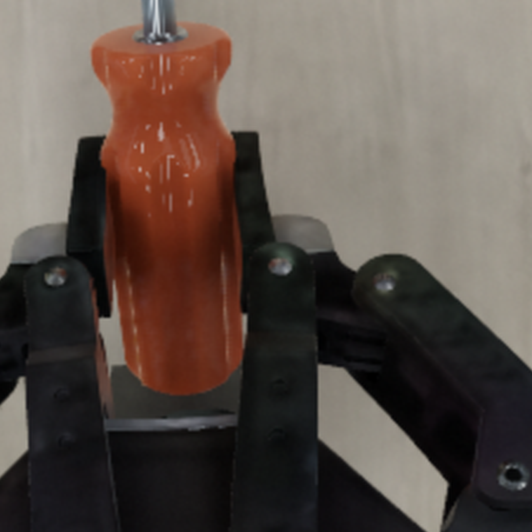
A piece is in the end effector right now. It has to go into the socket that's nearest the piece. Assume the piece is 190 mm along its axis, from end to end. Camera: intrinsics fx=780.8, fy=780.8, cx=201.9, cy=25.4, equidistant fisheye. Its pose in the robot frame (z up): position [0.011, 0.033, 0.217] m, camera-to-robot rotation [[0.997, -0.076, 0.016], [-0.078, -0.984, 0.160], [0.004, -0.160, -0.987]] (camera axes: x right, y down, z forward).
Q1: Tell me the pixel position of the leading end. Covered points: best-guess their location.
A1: [185, 365]

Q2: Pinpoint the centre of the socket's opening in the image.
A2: [199, 449]

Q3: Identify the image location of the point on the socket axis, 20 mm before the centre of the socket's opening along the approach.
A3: [193, 388]

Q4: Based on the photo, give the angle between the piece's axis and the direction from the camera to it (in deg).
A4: 51°

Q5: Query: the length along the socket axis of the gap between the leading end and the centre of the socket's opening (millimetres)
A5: 10.8 mm

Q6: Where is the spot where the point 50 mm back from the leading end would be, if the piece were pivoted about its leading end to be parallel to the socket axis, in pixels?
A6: [167, 191]

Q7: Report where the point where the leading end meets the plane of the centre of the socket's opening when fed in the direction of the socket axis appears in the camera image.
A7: [188, 396]

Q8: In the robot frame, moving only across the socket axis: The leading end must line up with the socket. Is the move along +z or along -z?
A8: +z

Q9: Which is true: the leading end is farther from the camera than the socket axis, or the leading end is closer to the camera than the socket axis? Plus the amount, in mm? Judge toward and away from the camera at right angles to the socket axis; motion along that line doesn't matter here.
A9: farther, 20.1 mm

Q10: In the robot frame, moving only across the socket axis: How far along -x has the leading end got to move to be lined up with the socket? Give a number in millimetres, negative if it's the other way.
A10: -2.3

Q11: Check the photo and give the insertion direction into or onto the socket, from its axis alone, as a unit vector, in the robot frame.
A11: [0.00, -0.92, -0.40]

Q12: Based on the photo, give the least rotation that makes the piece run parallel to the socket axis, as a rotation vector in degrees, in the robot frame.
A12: [0, 0, 1]

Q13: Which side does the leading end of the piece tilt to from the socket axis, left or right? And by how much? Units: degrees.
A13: left, 1°

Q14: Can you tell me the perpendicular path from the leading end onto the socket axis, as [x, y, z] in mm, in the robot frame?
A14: [2.3, -8.0, 18.3]
